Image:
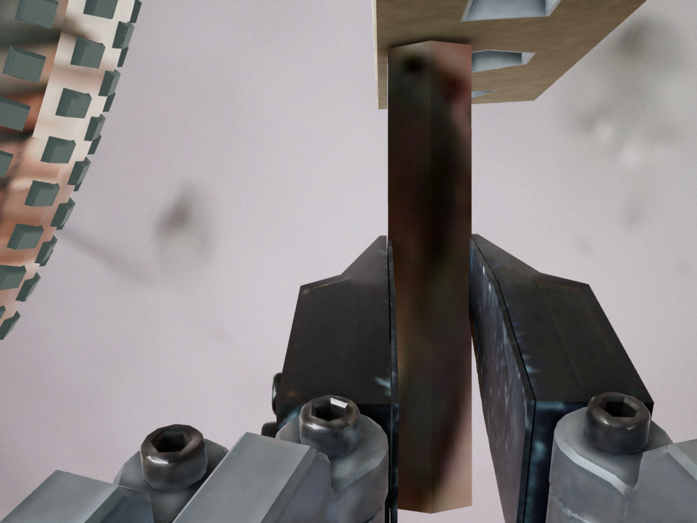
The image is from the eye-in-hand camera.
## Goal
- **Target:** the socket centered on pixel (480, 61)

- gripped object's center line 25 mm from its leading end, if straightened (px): (435, 203)
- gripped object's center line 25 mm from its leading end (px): (433, 203)
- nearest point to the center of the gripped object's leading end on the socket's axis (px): (480, 66)

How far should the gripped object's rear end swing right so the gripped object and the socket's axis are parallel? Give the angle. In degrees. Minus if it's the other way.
0.5

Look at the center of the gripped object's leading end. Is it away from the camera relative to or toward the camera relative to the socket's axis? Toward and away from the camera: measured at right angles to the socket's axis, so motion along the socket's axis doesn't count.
toward

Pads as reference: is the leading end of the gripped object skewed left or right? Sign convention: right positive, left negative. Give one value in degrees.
-2.2

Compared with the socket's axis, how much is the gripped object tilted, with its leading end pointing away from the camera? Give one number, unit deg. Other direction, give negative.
2.1

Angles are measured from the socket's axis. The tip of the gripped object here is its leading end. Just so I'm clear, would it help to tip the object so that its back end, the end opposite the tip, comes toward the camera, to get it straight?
No
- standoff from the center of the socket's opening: 0.8 mm
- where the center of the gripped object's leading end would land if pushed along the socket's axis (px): (427, 47)

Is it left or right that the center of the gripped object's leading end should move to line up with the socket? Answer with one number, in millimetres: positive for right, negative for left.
8.9

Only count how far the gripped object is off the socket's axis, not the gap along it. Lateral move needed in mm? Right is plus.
8.9 mm
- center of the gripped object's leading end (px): (428, 52)
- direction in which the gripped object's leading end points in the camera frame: [-0.04, -1.00, 0.01]
